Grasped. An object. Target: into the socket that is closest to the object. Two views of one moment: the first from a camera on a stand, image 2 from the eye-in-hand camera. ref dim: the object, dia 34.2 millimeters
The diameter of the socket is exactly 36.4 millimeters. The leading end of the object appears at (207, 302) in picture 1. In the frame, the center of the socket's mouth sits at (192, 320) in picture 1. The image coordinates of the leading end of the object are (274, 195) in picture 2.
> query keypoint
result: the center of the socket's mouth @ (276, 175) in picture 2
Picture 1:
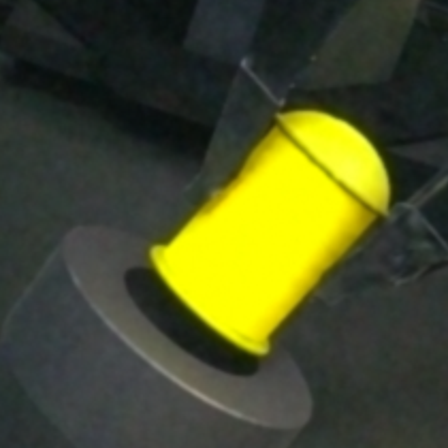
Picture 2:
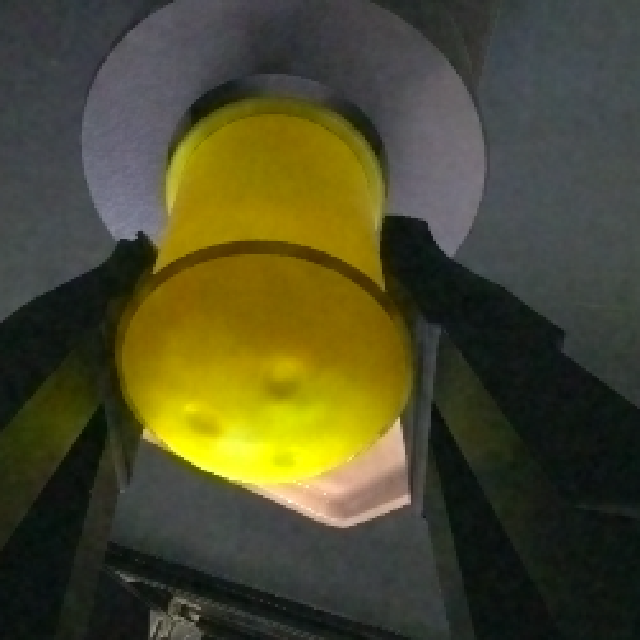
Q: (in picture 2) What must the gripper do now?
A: Tilt the object's tail end 4° to the left and 6° away from the viewer, pivoting on its leading end. Then push it straight in.
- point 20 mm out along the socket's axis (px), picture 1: (245, 250)
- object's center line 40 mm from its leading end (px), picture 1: (329, 167)
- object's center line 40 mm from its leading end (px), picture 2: (262, 364)
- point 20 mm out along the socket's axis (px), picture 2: (261, 250)
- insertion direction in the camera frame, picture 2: [0.14, -0.53, 0.83]
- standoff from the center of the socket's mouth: 5.5 mm
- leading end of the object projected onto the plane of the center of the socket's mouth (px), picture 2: (277, 176)
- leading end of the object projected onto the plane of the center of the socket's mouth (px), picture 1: (193, 321)
